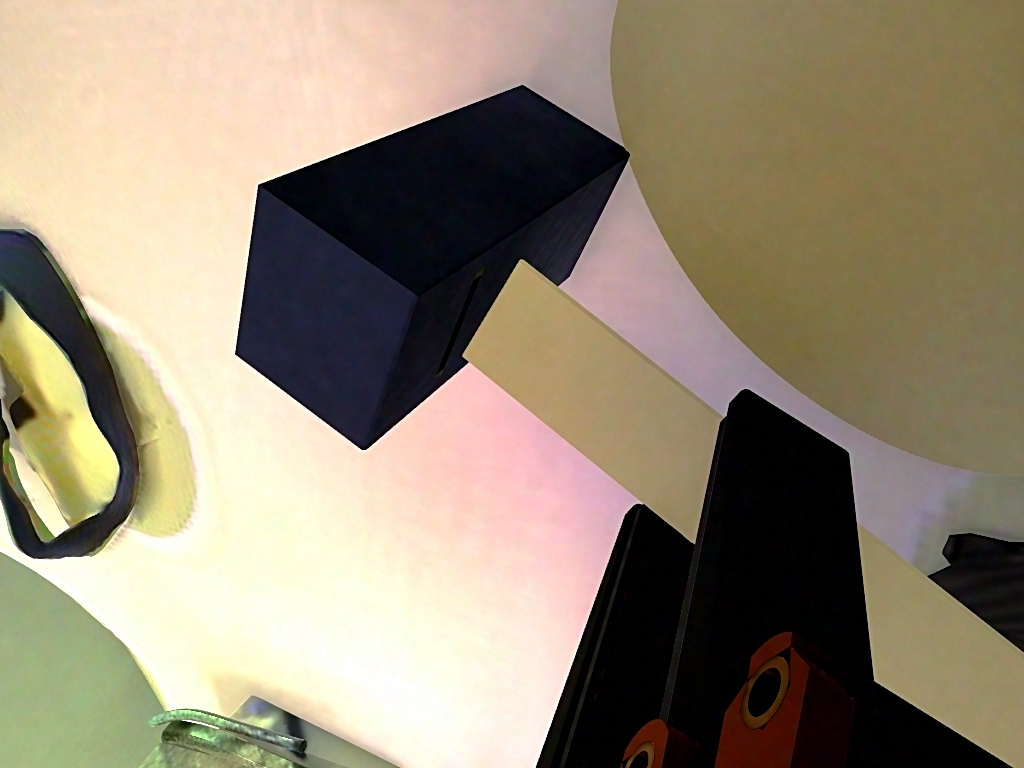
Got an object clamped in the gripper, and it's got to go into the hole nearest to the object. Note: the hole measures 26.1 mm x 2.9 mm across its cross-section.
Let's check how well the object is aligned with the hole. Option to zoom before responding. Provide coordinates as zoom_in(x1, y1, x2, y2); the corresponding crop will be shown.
zoom_in(370, 150, 760, 540)
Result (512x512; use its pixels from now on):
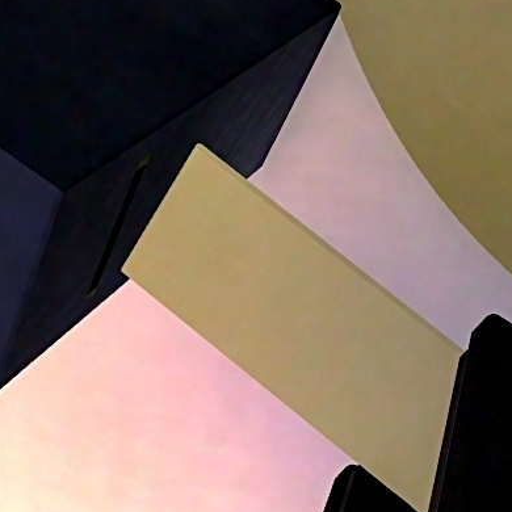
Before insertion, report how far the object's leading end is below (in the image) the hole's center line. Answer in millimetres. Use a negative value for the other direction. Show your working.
Leading end at (157, 209), hole at (115, 232)
Gap along the axis ≈ 5.3 mm
Pushed straight in, it lands at (129, 189)
Its miss has a component of 42.9 px toward the top of the picture
Scale that way ≈ 6.71 px/mm
Offset = 42.9 / 6.71 = 6.4 mm
=> -6.4
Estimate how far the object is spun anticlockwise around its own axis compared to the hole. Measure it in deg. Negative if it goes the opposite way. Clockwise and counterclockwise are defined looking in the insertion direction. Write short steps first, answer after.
Across its leading end, its midline runs from (122, 268) to (197, 144)
Matched to the hole, that would run from (126, 264) to (193, 147)
So it's rolled about 6° clockwise
=> -6
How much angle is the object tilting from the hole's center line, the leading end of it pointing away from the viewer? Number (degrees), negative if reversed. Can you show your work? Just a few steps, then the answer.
If it were straight, the object would be seen about 76° from end-on
It's seen about 79° from end-on
Its back end leans 79 - 76 = 3° away from the viewer, so its leading end points toward the viewer
=> -3
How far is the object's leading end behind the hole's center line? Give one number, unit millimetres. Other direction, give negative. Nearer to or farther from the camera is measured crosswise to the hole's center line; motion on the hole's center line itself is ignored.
-7.0
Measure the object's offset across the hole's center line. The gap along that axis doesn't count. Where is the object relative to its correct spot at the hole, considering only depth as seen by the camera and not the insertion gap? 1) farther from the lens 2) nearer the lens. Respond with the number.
2
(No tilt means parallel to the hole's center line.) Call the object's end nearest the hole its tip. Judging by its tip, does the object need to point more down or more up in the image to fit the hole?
down
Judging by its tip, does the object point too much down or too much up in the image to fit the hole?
up
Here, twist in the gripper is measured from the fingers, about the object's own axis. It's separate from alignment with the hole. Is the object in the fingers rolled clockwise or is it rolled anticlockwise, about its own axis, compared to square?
Clockwise
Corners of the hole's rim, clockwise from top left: (136, 170), (146, 163), (96, 286), (86, 295)
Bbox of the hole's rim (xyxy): [86, 163, 146, 295]
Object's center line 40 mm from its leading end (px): (377, 384)
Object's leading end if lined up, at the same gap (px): (142, 251)
